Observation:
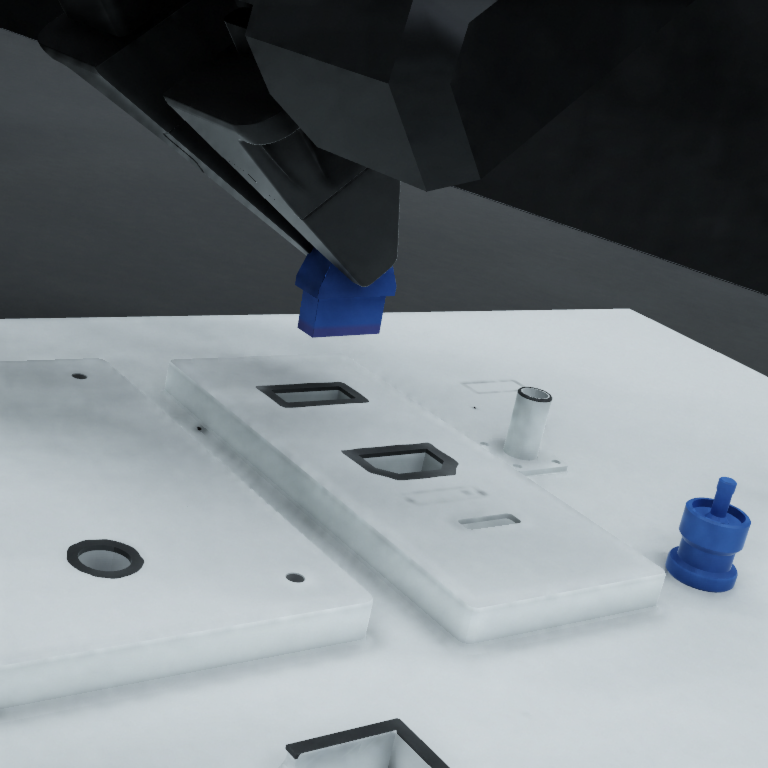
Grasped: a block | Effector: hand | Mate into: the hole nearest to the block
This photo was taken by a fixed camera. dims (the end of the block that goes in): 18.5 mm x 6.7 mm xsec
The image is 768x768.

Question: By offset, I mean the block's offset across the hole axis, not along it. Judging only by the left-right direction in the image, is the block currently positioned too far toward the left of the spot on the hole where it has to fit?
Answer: No

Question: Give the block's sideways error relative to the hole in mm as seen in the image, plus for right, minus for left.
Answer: +2.7 mm

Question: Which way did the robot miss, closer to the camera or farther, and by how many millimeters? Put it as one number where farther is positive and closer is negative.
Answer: +1.1 mm

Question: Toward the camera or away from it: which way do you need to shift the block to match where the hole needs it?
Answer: Toward

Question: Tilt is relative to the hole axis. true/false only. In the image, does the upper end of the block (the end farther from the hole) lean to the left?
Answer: true

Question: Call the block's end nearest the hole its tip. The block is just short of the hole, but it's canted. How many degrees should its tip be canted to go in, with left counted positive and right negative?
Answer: +1.7°
